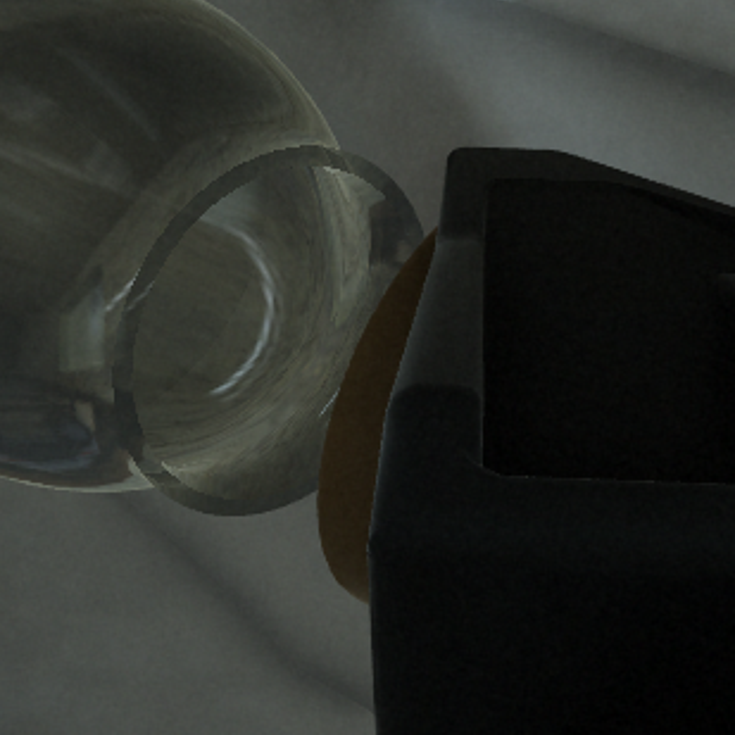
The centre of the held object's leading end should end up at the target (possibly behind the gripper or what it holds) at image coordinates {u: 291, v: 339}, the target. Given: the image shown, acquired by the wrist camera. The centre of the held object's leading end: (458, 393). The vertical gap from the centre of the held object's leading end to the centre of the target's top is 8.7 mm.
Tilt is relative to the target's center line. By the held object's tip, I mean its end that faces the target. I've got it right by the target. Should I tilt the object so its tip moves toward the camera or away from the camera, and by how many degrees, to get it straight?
Tip away from the camera, 12°
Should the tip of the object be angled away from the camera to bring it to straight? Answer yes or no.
yes
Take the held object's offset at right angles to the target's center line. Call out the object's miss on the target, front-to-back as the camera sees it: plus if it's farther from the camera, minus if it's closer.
+18.6 mm
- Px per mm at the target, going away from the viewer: 7.0
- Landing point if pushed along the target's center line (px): (406, 366)
